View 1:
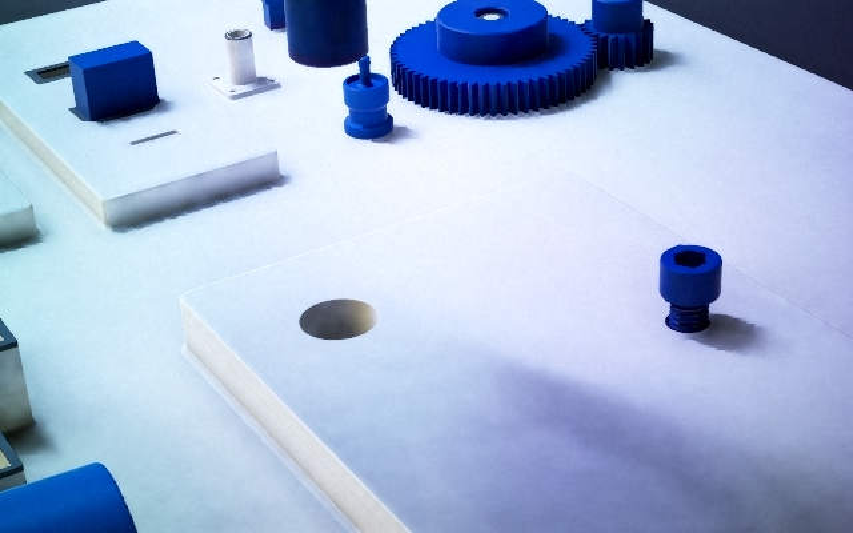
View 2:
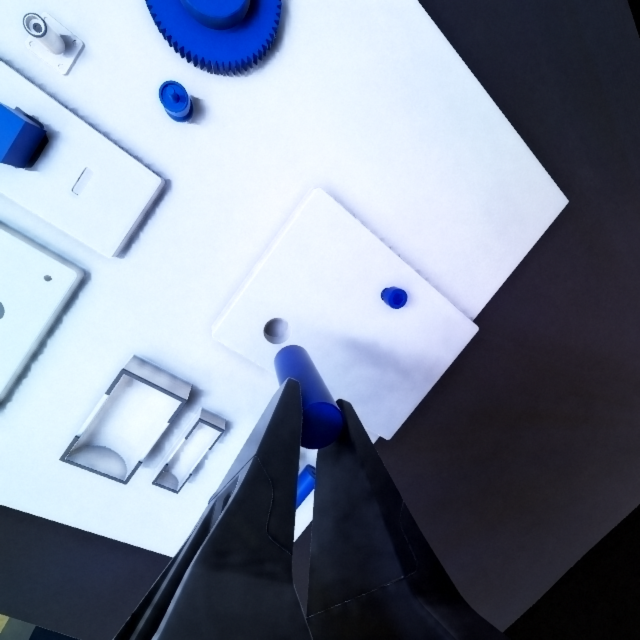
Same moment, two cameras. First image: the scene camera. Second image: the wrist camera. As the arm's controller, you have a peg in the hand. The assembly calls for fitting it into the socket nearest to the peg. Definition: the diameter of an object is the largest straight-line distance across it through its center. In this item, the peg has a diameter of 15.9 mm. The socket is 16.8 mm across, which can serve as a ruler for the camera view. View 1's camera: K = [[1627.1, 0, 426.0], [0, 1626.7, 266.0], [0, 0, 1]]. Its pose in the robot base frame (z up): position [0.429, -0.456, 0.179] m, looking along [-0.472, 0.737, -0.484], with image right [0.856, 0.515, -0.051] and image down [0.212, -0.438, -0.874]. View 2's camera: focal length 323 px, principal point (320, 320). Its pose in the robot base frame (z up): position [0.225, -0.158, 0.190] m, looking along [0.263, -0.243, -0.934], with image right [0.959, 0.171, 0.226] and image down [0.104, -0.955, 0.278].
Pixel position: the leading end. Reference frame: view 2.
(291, 361)
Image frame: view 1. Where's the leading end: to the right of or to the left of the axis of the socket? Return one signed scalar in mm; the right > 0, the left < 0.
2.6
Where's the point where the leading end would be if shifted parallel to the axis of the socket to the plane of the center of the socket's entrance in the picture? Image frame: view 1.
(350, 307)
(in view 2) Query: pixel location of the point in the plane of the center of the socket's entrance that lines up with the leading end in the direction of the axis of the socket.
(278, 323)
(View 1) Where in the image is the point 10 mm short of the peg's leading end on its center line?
(325, 5)
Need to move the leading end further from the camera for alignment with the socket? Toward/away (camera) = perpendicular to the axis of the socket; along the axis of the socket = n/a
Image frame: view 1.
No
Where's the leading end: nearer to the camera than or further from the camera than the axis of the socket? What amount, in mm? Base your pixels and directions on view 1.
4.3 mm further
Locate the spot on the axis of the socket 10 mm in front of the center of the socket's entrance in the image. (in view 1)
(335, 277)
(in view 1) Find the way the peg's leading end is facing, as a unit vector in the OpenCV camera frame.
[0.04, 0.87, 0.48]
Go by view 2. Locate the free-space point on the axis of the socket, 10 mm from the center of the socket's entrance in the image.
(279, 336)
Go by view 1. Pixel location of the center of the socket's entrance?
(339, 318)
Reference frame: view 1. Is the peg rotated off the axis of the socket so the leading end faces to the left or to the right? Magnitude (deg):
0.8° left
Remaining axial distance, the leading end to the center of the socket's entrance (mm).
58.1 mm
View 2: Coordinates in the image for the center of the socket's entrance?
(277, 331)
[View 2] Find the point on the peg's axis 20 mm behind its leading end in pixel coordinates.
(300, 382)
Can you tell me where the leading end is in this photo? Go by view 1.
(328, 53)
